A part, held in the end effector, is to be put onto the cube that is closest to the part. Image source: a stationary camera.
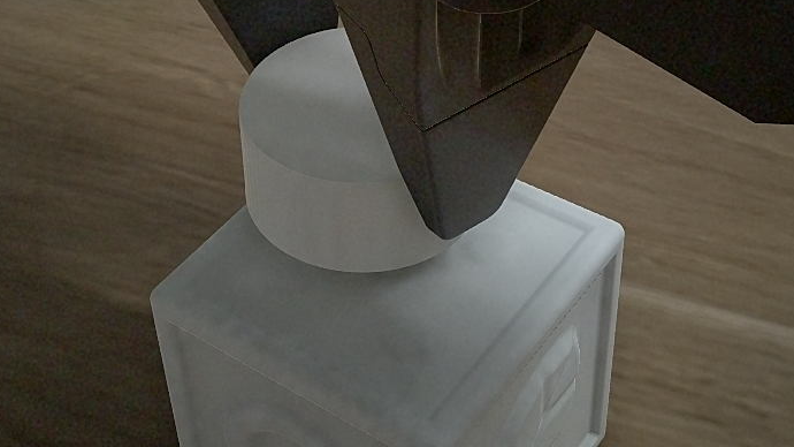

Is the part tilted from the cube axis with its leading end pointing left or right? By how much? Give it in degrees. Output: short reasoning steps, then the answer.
Leading end at [363, 187]
10 mm back along its center line: [362, 138]
If it were straight, that would be at [360, 138]
The difference has a component of 1.7 px right
At about 6.66 px/mm, that's 1.7 / 6.66 = 0.3 mm
Its tail end leans asin(0.3 / 10) = 2° that way, so its leading end points left
Answer: 2 deg left
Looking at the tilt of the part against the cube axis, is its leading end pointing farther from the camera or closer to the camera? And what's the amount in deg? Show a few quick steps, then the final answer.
If it were straight, the part would be seen about 47° from end-on
It's seen about 47° from end-on
Its tail end leans 47 - 47 = 0°
Answer: 0 deg
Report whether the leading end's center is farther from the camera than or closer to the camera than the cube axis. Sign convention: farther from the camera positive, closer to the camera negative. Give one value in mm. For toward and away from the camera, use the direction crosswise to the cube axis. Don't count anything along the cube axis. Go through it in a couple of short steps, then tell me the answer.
Leading end at [363, 187], cube at [388, 258]
Gap along the axis ≈ 5.5 mm
Pushed straight on, it lands at [365, 212]
Its miss has a component of 46.6 px farther from the camera
Scale that way ≈ 4.58 px/mm
Offset = 46.6 / 4.58 = 10.2 mm
Answer: 10.2
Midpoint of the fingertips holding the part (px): [363, 151]
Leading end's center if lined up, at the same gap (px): [387, 232]
